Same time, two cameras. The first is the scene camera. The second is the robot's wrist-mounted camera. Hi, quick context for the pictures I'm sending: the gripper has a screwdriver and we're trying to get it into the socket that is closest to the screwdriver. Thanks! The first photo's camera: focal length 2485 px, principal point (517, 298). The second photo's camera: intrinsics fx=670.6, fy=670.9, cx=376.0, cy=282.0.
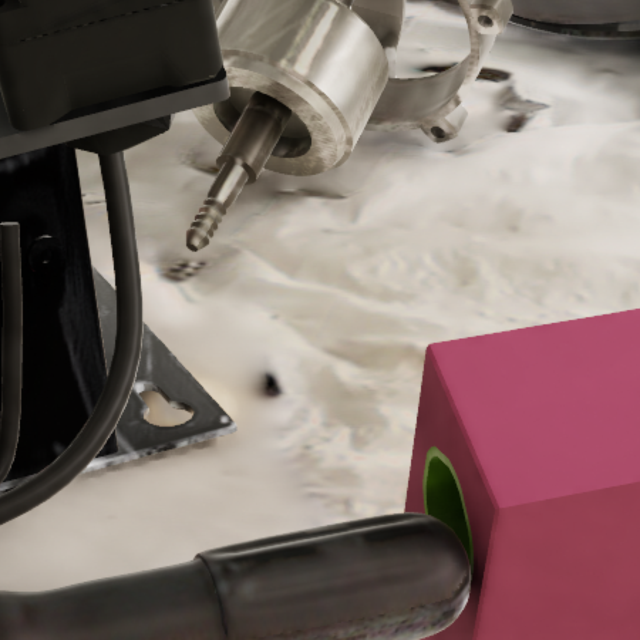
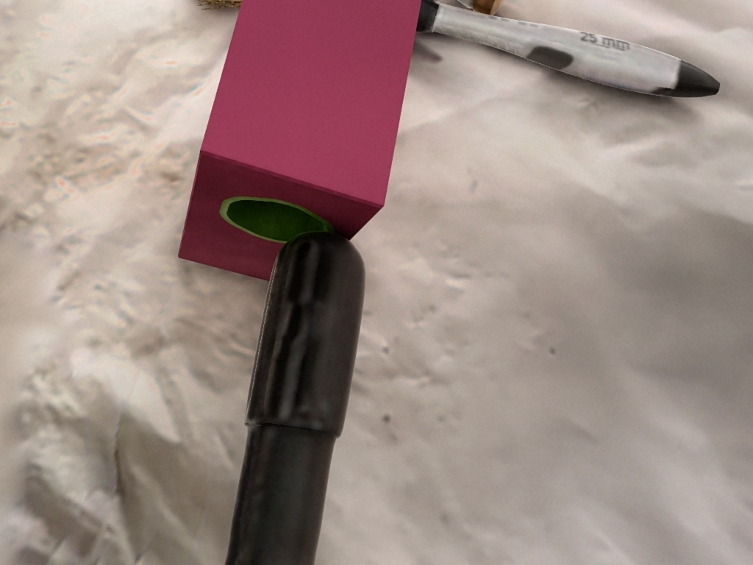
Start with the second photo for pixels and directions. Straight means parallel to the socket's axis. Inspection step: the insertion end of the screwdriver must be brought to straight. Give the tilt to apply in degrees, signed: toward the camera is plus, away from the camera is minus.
2°
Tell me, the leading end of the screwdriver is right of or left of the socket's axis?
right
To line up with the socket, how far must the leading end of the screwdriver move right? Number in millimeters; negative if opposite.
-11
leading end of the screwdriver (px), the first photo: (461, 565)
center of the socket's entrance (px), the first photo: (447, 523)
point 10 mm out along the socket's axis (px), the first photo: (389, 534)
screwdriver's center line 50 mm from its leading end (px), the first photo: (159, 627)
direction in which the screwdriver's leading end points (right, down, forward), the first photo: [0.92, -0.15, 0.36]
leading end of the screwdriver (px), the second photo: (325, 238)
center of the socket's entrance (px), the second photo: (277, 222)
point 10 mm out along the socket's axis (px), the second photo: (267, 265)
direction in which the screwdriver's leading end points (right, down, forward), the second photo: [0.12, -0.94, 0.33]
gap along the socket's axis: 1 mm
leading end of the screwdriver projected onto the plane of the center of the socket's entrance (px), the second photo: (326, 232)
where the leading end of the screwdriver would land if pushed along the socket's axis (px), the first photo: (469, 563)
